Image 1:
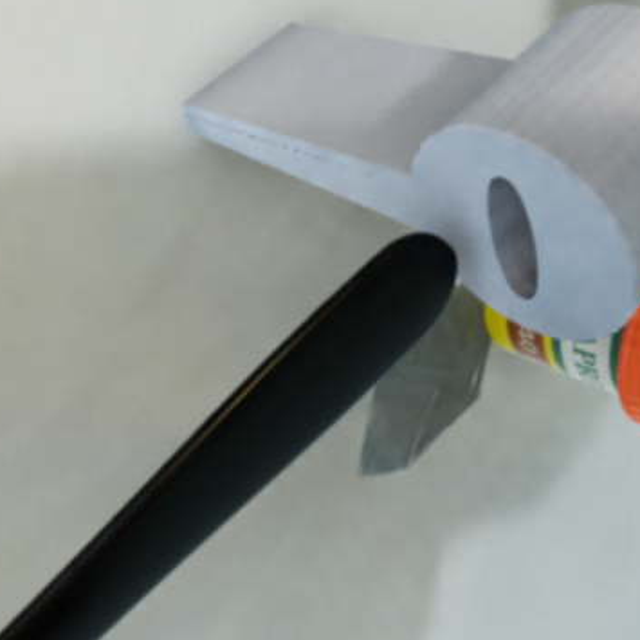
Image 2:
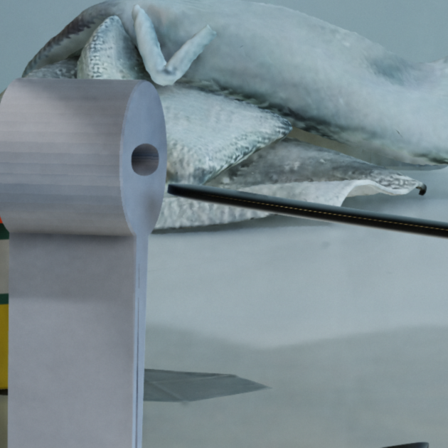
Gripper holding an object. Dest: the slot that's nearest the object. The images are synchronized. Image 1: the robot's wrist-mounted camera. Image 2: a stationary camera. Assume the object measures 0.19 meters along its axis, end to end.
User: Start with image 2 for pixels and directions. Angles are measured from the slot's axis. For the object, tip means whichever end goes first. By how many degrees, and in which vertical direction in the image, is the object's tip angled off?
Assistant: 7° up
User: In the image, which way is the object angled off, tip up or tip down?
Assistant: Tip up
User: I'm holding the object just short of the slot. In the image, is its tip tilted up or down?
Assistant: Up
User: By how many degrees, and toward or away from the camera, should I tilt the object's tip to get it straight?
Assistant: 6 degrees, away from the camera.
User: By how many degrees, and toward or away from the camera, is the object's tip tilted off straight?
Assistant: 6 degrees, toward the camera.
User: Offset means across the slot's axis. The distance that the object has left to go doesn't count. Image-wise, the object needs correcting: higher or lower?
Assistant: Higher
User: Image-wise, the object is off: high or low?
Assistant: Low
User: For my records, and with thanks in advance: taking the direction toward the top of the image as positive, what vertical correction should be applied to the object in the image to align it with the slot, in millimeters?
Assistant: +7 mm
